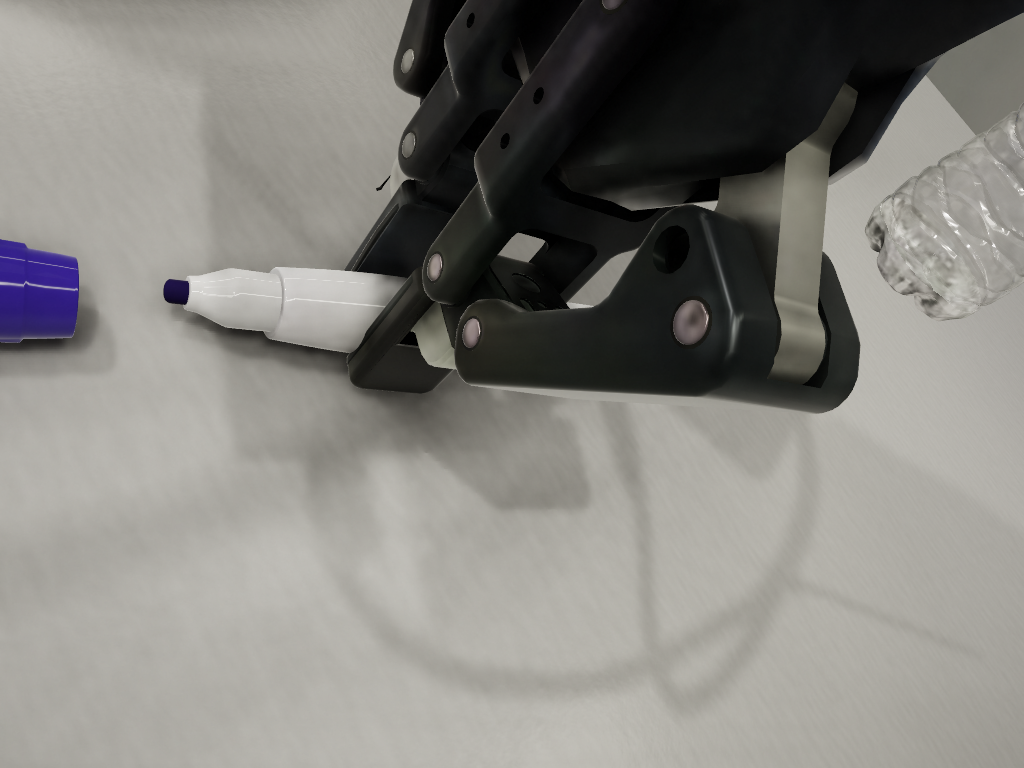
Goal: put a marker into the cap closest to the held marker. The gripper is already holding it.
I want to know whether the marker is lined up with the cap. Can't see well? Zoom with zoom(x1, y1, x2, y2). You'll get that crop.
zoom(10, 100, 340, 430)
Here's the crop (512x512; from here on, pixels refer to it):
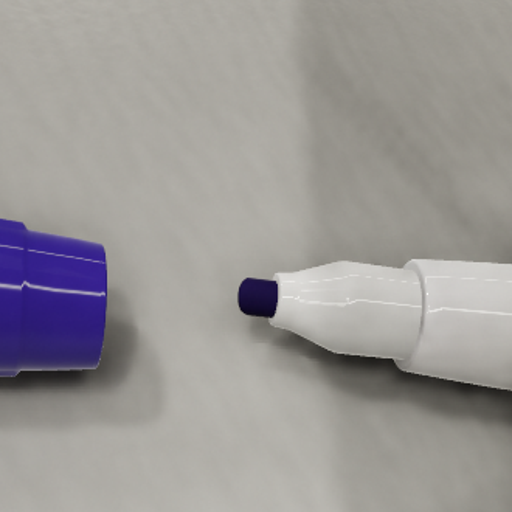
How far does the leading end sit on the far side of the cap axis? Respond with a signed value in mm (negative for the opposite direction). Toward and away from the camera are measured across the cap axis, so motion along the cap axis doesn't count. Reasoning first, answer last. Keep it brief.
Leading end at x=235, y=294, cap at x=98, y=306
Gap along the axis ≈ 15.0 mm
Pushed straight in, it lands at x=98, y=281
Its miss has a component of 1.9 px away from the camera
Scale that way ≈ 1.02 px/mm
Offset = 1.9 / 1.02 = 1.9 mm
Answer: 1.9
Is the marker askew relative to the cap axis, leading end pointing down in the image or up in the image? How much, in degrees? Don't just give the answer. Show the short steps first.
Leading end at x=235, y=294
30 mm back along its center line: x=468, y=322
If it were straight, that would be at x=468, y=317
The difference has a component of 5.1 px down in the image
At about 7.27 px/mm, that's 5.1 / 7.27 = 0.7 mm
Its tail end leans asin(0.7 / 30) = 1° that way, so its leading end points up in the image
Answer: 1 degree up
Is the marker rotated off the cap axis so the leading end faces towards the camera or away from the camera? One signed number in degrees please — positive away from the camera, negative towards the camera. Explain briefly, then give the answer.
Leading end at x=235, y=294
30 mm back along its center line: x=468, y=322
If it were straight, that would be at x=468, y=317
The difference has a component of 0.4 px towards the camera
At about 2.65 px/mm, that's 0.4 / 2.65 = 0.2 mm
Its tail end leans asin(0.2 / 30) = 0° that way
Answer: 0
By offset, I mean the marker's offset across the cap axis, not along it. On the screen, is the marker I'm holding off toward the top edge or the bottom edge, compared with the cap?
top
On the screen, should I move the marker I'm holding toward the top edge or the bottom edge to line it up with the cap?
bottom
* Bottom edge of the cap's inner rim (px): x=96, y=360
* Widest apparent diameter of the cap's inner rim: 107 px
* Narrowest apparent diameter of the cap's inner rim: 13 px
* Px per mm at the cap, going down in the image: 8.7
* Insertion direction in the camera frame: [-0.82, -0.03, -0.58]
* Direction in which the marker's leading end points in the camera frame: [-0.82, -0.06, -0.57]
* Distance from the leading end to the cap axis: 3.5 mm
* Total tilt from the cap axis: 1 degree
